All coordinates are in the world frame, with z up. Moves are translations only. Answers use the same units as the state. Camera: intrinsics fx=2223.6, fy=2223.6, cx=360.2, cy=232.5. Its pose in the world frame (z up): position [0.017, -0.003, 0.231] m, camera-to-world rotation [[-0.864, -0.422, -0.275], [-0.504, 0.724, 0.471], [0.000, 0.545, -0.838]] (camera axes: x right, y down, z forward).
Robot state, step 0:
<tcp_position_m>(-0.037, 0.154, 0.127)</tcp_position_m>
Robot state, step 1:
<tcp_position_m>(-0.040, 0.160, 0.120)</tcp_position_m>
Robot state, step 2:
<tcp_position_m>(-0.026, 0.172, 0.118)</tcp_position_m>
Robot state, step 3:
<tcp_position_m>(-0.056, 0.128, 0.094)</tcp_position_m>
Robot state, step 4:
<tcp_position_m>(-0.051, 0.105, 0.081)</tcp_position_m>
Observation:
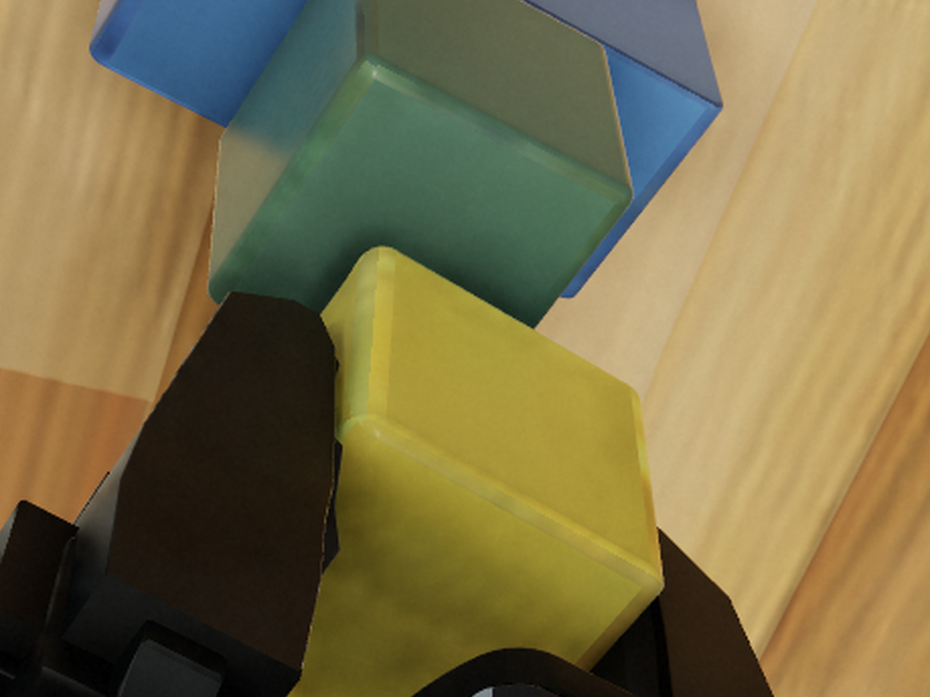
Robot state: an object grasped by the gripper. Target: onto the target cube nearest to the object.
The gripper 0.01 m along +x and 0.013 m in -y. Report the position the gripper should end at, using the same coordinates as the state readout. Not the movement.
(-0.041, 0.092, 0.081)
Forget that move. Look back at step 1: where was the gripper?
(-0.040, 0.160, 0.120)
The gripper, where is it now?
(-0.051, 0.105, 0.081)
